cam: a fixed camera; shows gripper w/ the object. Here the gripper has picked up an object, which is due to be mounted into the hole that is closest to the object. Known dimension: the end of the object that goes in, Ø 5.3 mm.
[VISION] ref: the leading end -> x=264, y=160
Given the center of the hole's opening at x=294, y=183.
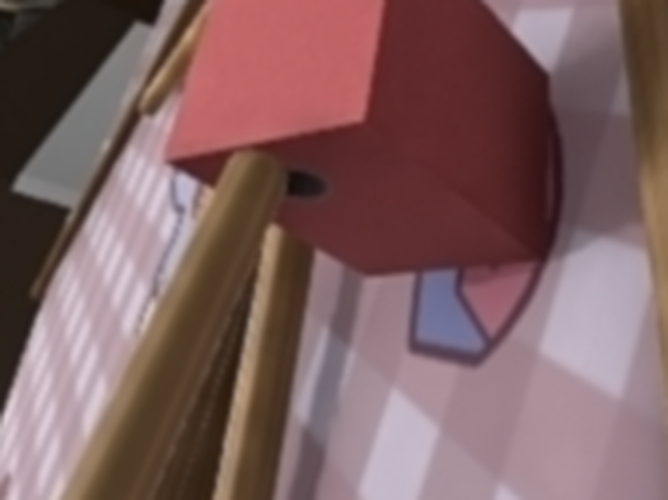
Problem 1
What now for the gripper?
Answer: Swing the object's rear end 11° right, pivoting on its leading end. Shift the object 3.1 mm right and 9.5 mm to the far side. Then guide it straight in.

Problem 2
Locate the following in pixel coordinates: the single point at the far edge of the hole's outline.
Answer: x=291, y=196

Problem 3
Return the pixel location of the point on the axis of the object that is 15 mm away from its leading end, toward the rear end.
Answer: x=178, y=343

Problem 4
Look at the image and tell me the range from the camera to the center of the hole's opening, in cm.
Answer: 8.2 cm

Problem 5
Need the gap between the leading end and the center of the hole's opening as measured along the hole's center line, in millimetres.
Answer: 2.3

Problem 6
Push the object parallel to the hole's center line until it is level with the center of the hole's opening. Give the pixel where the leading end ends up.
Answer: x=270, y=135
